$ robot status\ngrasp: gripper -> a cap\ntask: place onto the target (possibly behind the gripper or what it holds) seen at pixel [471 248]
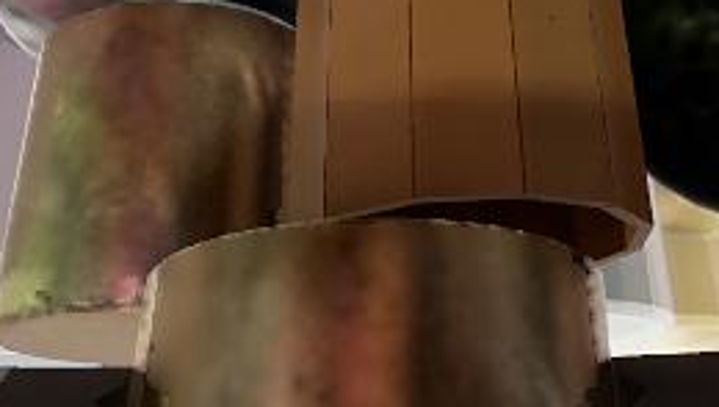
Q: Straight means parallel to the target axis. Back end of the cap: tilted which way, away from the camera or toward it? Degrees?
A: Toward the camera, 3°

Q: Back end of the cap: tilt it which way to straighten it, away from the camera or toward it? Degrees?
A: Away from the camera, 3°

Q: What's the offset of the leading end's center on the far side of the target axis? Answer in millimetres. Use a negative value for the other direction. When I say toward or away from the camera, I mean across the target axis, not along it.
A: -2.5

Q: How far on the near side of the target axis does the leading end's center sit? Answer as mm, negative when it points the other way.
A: 2.5

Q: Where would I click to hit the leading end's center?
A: [378, 288]

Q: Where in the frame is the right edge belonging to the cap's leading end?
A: [601, 282]

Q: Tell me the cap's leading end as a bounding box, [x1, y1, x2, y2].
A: [146, 216, 601, 338]

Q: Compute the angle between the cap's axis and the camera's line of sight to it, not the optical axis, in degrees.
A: 76°

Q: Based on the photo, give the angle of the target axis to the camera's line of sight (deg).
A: 77°

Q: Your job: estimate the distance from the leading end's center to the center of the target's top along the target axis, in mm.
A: 3.7 mm

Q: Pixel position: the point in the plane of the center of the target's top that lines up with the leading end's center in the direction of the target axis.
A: [378, 246]

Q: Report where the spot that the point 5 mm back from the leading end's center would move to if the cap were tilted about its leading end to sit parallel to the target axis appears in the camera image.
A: [378, 349]
